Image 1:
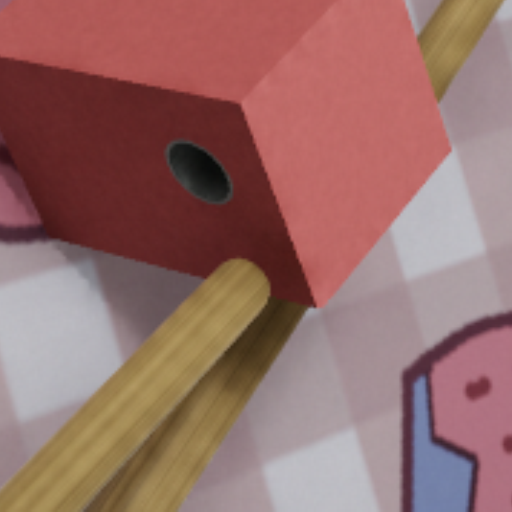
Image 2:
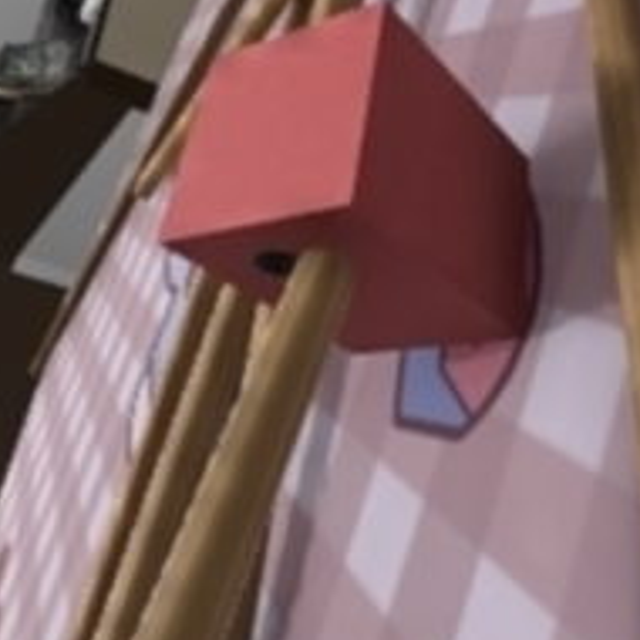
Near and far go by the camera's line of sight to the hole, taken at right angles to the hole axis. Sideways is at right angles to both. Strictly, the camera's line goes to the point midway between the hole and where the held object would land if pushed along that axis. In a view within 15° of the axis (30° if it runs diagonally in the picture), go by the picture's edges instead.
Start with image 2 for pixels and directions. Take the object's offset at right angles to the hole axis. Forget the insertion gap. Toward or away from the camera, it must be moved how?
Away from the camera

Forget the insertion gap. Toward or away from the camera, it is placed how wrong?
Too much toward the camera

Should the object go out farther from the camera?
Yes

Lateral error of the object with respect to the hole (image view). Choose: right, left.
Right

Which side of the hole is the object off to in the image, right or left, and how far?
Right, 4.2 mm

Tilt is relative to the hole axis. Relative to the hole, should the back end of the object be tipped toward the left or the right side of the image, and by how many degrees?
Toward the right side, 11.4 degrees

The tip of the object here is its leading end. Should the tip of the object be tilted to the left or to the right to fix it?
The tip should be tilted to the left.

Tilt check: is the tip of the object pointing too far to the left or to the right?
right
